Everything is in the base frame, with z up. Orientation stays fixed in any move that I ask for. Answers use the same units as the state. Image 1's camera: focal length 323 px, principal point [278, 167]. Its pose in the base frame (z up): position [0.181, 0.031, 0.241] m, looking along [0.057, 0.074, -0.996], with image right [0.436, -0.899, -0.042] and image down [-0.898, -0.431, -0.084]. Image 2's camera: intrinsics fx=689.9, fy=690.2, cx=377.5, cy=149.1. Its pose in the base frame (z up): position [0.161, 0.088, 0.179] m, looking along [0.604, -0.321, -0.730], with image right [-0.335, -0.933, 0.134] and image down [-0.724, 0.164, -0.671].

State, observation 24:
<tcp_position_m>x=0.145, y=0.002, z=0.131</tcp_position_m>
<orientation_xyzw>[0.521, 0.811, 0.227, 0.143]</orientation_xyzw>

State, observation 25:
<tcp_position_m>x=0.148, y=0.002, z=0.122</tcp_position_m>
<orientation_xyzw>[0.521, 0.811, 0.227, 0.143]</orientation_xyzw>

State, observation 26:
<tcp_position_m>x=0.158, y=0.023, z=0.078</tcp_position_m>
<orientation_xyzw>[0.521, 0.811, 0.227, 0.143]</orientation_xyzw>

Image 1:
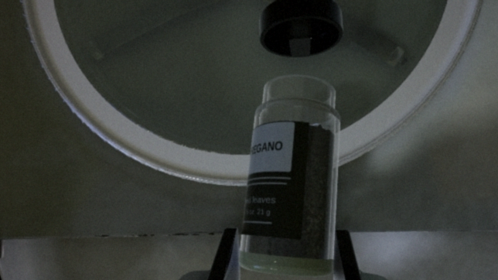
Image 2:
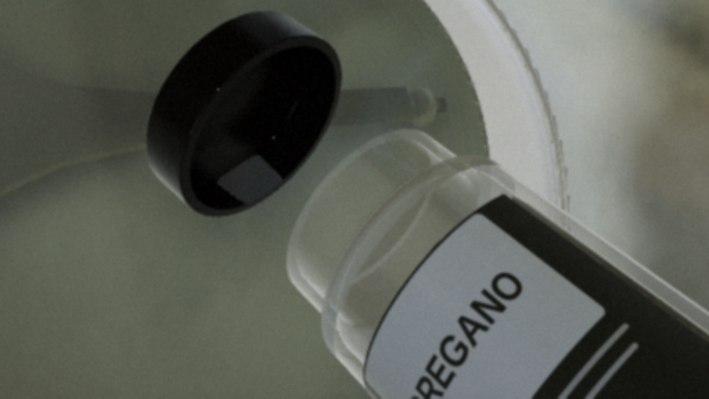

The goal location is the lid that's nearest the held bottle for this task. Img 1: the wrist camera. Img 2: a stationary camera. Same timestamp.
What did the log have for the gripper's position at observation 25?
x=0.148, y=0.002, z=0.122
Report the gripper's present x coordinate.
0.158
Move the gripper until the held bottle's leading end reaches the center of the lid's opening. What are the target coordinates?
x=0.186, y=0.035, z=0.075
